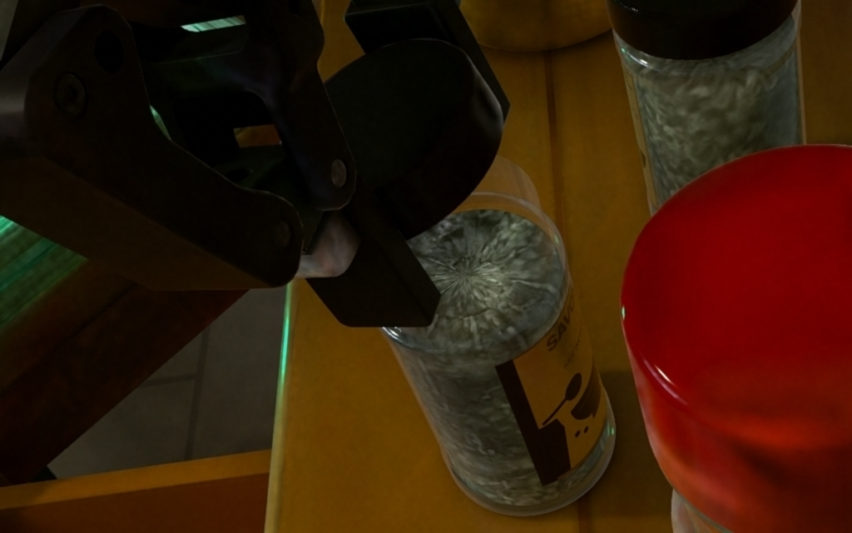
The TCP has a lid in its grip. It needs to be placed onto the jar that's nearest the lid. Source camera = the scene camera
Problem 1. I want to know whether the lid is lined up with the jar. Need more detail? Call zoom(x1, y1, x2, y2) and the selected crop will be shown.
zoom(240, 20, 640, 420)
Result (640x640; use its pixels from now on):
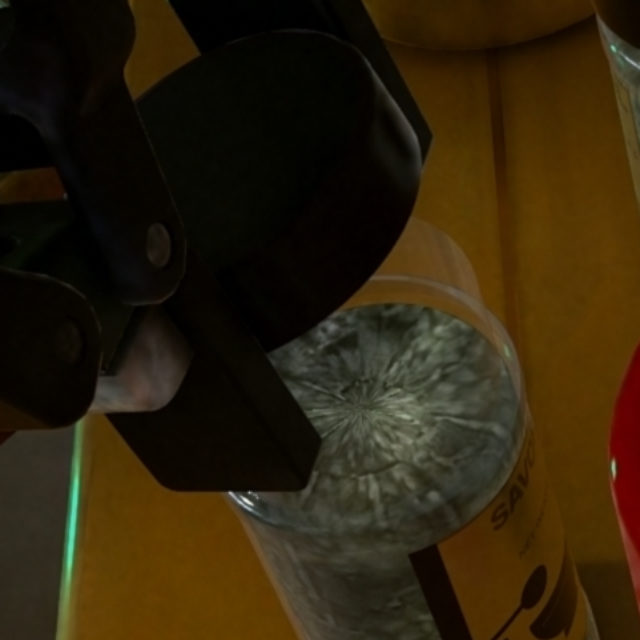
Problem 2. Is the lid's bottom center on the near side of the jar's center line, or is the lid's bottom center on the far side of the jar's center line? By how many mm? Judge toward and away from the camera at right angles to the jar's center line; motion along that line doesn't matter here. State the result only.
Far side, 3.0 mm
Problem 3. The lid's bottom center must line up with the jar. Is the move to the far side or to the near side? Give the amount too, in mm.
Near side, 3.0 mm
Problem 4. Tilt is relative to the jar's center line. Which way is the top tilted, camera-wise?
Away from the camera.
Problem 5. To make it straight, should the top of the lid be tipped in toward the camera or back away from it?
It should be tipped 7 degrees in toward the camera.
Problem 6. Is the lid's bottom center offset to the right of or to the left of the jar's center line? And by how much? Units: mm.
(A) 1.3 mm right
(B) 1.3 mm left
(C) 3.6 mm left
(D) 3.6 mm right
C
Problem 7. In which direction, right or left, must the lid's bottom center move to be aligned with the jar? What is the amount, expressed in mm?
Right, 3.6 mm
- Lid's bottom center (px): [260, 229]
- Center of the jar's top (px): [355, 392]
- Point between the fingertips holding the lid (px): [311, 321]
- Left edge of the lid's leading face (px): [110, 323]
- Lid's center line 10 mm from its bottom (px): [219, 175]
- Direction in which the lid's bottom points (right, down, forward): [0.48, 0.60, 0.63]
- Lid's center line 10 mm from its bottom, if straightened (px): [237, 173]
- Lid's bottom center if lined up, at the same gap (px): [294, 234]
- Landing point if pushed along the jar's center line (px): [324, 386]
